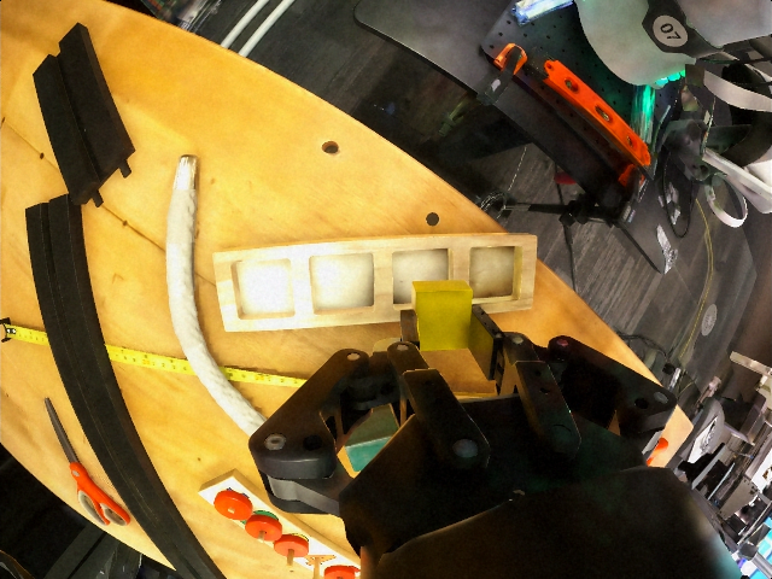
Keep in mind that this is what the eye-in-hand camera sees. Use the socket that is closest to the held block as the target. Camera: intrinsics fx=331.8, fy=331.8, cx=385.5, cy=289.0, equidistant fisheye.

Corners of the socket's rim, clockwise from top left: (391, 251), (452, 247), (452, 305), (393, 310)
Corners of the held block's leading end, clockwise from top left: (411, 280), (464, 279), (461, 334), (411, 337)
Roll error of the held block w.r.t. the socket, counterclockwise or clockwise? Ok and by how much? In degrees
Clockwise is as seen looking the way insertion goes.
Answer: Clockwise, 1°
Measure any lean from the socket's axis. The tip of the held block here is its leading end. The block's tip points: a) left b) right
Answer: b
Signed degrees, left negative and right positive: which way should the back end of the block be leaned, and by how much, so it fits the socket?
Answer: +4°
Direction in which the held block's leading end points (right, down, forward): [-0.04, -0.32, 0.95]
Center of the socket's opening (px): (423, 279)
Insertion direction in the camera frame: [-0.12, -0.25, 0.96]
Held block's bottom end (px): (437, 309)
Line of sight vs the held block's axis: 25°
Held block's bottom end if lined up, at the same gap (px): (438, 294)
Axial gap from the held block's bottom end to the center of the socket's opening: 36.1 mm
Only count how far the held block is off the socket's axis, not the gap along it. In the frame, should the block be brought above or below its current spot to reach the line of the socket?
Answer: Above
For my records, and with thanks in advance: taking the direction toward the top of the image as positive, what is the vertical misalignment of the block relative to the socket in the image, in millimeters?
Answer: -8.1 mm
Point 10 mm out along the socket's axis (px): (427, 283)
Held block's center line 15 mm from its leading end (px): (443, 320)
